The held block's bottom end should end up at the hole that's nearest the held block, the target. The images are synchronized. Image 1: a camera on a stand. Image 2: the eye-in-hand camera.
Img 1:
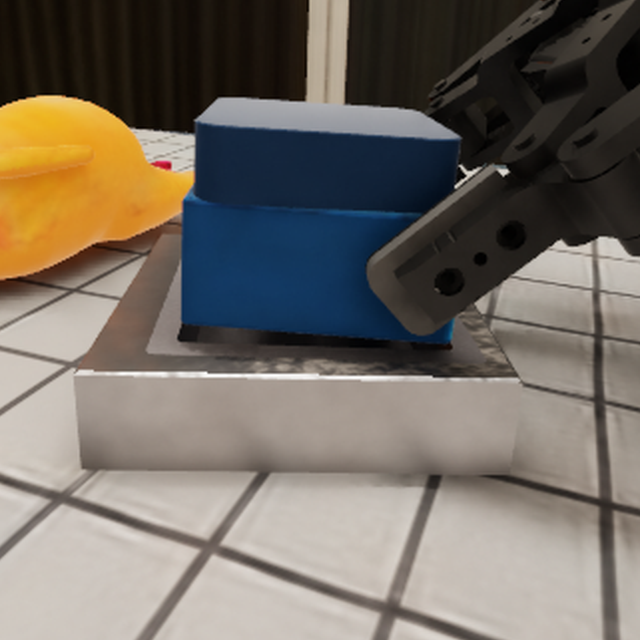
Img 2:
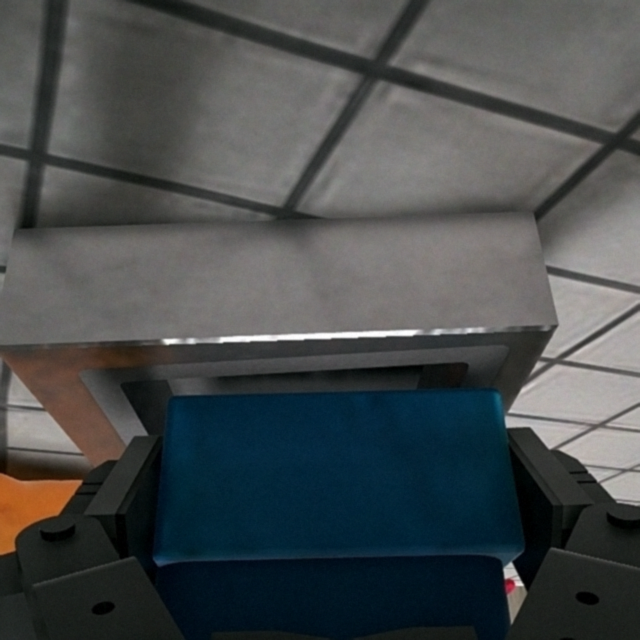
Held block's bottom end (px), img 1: (313, 287)
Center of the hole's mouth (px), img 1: (309, 292)
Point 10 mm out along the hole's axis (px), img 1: (310, 261)
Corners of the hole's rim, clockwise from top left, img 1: (205, 250), (408, 255), (452, 350), (167, 344)
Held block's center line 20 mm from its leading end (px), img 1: (317, 220)
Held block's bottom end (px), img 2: (327, 450)
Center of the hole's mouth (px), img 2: (298, 433)
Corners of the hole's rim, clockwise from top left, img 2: (114, 376), (469, 362), (424, 473), (176, 484)
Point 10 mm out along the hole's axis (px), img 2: (299, 474)
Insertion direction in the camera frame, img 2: [-0.04, -0.87, 0.49]
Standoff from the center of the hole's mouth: 4.7 mm
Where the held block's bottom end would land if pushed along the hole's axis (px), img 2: (326, 431)
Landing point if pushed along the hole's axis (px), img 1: (312, 301)

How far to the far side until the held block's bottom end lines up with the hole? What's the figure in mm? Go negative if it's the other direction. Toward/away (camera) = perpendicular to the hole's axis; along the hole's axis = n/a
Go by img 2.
0.8

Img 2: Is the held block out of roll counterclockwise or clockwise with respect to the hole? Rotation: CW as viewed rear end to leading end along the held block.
Clockwise

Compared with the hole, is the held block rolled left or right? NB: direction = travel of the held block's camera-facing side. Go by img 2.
Right

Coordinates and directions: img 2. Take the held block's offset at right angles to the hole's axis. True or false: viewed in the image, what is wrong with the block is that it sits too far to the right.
True

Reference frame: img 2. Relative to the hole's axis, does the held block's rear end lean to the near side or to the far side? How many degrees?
2 deg to the near side

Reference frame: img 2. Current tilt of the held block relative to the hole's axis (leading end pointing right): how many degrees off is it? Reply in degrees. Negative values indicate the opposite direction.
1

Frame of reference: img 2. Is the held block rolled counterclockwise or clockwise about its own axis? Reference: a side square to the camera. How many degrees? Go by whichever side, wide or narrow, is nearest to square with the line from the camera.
3 deg clockwise

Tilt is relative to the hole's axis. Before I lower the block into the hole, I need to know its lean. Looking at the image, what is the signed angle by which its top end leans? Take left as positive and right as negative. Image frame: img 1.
-2°

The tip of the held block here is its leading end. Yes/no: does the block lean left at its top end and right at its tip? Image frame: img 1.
no
